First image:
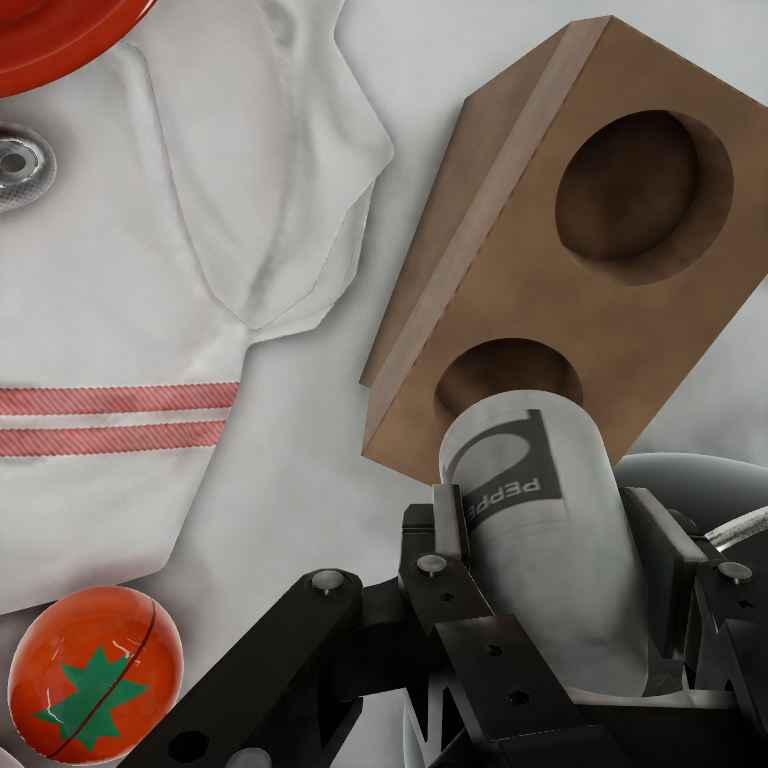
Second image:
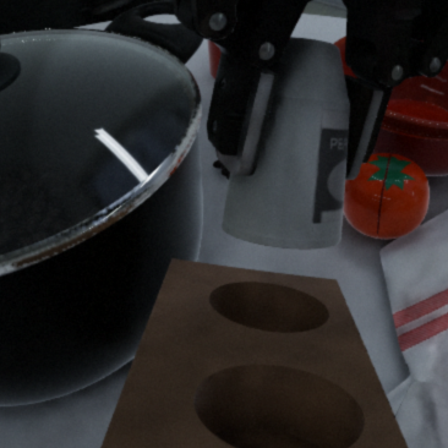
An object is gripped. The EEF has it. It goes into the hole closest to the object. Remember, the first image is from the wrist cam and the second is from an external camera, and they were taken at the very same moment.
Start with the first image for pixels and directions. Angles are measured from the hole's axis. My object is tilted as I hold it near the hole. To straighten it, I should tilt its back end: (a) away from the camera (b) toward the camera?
b
